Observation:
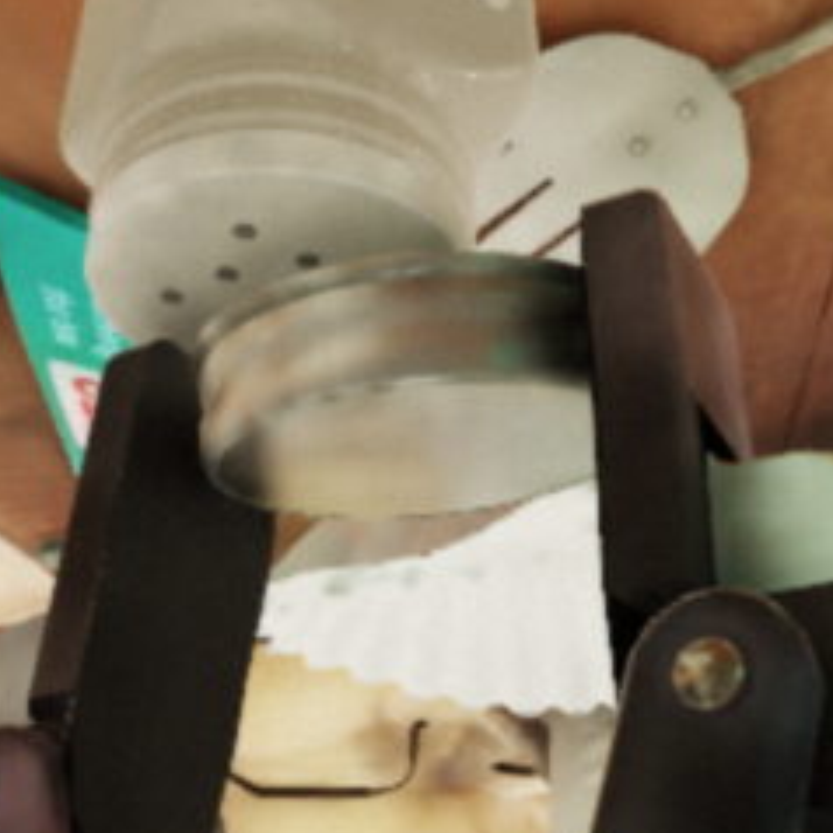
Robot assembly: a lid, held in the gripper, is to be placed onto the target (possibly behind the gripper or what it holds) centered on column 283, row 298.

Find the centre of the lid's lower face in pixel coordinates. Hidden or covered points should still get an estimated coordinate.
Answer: (421, 352)
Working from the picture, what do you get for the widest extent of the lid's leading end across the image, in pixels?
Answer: 458
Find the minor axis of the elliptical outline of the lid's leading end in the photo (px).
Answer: 178
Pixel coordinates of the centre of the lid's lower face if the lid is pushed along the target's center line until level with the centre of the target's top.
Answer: (421, 295)
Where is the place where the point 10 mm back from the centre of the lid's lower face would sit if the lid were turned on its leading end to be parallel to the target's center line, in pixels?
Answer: (423, 442)
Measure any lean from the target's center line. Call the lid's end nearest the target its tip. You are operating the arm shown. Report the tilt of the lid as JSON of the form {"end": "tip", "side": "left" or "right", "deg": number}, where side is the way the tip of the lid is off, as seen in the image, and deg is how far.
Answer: {"end": "tip", "side": "left", "deg": 5}
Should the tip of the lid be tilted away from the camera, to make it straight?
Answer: Yes
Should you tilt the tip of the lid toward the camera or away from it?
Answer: away
